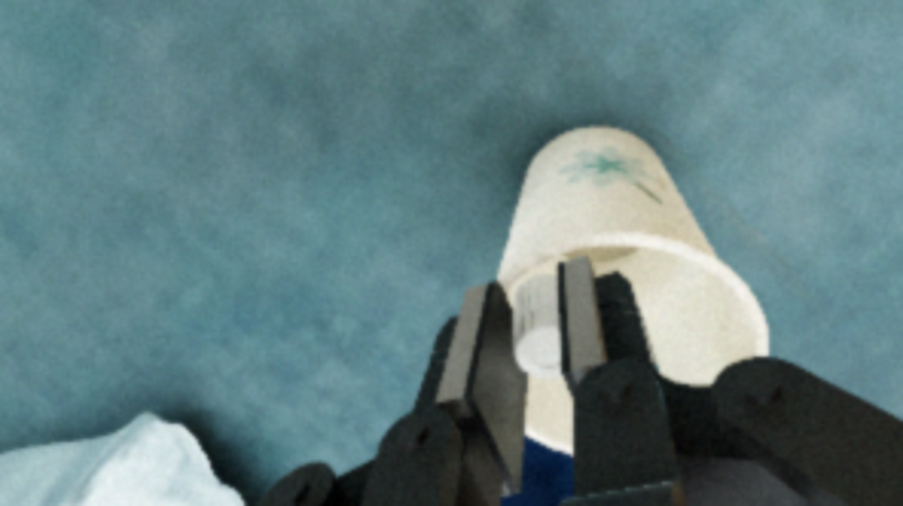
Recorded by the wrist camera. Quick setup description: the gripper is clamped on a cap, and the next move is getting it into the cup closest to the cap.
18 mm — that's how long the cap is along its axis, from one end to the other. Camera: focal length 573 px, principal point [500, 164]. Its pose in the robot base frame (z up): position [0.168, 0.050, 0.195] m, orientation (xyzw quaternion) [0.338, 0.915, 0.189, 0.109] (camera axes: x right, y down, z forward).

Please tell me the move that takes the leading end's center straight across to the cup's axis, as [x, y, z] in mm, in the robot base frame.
[-0.4, 26.7, 0.0]

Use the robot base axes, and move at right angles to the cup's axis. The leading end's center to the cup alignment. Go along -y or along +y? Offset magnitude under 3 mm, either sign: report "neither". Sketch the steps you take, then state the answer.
Move right ≈ 15.3 mm, along [-0.83, 0.56, 0.00]
Move farther from the camera ≈ 21.8 mm, along [0.56, 0.83, 0.00]
y: 15.3 × 0.56 + 21.8 × 0.83 = 26.7 mm
So: +y

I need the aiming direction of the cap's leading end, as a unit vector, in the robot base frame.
[0.03, -0.01, -1.00]

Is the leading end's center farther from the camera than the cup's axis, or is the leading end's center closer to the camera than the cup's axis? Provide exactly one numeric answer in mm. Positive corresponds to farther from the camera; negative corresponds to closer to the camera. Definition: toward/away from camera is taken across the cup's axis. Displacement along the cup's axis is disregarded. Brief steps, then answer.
Leading end at [546, 300], cup at [615, 359]
Gap along the axis ≈ 3.0 mm
Pushed straight in, it lands at [546, 292]
Its miss has a component of 70.8 px closer to the camera
Scale that way ≈ 3.24 px/mm
Offset = 70.8 / 3.24 = 21.9 mm
So: -21.9

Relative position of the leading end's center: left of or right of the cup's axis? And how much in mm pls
left, 15.3 mm
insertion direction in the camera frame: [0.07, -0.42, 0.91]
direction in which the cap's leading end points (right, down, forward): [0.04, -0.41, 0.91]
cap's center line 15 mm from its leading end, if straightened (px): [546, 345]
